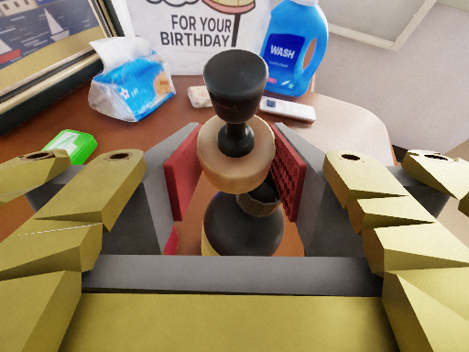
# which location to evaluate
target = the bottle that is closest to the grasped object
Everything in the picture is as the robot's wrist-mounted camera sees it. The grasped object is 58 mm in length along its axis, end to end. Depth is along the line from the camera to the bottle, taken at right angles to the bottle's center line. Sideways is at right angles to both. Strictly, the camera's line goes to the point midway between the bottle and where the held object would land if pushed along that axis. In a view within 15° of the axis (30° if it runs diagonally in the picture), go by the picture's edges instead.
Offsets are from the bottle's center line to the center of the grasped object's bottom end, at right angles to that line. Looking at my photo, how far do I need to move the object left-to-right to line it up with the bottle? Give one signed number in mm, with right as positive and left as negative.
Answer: +20.2 mm
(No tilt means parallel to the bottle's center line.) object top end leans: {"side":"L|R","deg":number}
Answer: {"side":"L","deg":5}
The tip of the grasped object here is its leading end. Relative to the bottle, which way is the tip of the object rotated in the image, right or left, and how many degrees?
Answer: Right, 5 degrees
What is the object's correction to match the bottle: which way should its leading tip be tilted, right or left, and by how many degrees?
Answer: Left, 5 degrees
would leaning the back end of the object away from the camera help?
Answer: yes
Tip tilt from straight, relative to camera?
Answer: 14° away from the camera.
